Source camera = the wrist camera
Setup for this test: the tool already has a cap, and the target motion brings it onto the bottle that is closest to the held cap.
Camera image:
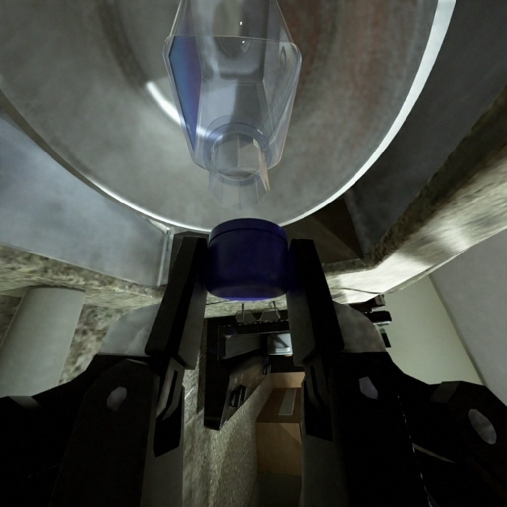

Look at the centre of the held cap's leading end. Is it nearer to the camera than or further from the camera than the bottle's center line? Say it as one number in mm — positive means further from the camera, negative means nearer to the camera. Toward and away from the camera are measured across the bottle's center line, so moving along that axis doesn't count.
+6

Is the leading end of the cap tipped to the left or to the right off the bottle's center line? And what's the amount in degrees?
right, 3°

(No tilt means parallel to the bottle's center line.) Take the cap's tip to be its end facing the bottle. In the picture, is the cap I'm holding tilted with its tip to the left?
No

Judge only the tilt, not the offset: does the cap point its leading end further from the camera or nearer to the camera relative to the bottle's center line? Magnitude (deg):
further, 1°

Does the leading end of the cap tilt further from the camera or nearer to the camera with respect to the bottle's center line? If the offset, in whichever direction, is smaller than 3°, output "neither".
neither

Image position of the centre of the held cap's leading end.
(248, 241)

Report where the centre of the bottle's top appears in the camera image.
(239, 192)

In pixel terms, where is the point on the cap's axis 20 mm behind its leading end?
(248, 288)

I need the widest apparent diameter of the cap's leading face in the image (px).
77 px

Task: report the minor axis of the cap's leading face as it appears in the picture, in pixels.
39 px

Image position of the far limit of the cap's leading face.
(248, 256)

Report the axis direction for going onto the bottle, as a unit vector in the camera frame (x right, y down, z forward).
[-0.07, -0.91, 0.42]

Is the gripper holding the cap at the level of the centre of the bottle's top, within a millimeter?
no

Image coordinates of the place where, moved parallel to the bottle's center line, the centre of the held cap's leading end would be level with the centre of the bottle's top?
(245, 201)

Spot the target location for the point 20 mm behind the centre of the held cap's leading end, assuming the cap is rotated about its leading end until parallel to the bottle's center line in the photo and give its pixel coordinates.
(251, 288)
